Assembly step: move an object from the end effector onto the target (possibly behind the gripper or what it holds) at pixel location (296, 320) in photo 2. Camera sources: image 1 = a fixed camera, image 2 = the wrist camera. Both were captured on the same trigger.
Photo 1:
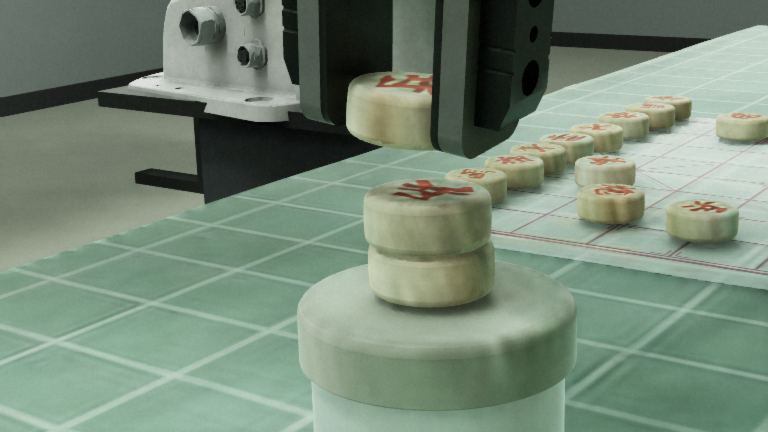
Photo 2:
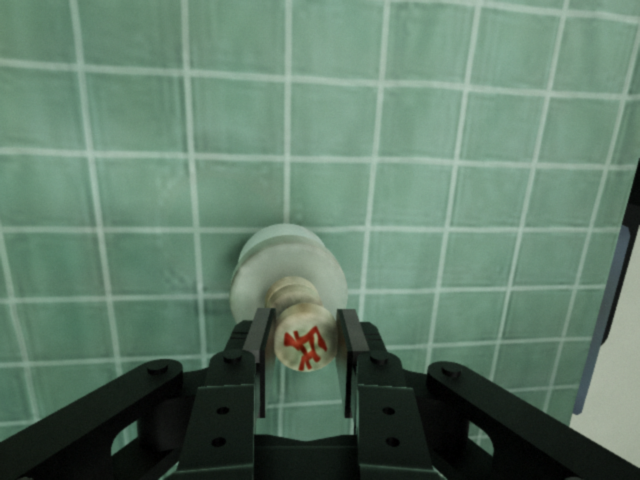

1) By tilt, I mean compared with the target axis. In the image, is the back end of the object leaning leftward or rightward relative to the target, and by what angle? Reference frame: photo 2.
Leftward, 7°
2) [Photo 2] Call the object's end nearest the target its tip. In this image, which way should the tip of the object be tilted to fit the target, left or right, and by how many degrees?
Left, 7 degrees
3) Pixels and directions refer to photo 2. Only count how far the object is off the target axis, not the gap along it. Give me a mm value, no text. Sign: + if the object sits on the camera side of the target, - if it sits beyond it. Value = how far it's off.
1
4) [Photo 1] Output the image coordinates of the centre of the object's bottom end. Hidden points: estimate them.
(410,134)
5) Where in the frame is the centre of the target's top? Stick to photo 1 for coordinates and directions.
(427,191)
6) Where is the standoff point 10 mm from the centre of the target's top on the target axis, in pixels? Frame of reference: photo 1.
(426,141)
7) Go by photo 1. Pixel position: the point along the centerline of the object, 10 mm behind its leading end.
(414,84)
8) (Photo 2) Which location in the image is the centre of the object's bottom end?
(306,330)
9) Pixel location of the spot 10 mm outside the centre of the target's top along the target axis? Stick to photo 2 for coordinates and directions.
(298,332)
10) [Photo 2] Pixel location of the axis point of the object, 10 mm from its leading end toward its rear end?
(305,344)
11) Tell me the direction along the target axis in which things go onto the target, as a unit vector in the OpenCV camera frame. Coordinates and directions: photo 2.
[-0.15, -0.30, 0.94]
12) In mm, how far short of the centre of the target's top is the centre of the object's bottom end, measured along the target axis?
11 mm
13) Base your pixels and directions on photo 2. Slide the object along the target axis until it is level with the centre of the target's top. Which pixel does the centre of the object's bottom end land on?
(302,316)
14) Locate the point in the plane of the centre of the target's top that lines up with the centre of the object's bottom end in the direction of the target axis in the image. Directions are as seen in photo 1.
(411,191)
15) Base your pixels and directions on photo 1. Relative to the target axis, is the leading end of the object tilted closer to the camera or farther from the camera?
farther
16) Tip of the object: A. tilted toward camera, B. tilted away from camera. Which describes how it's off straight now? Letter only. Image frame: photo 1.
B
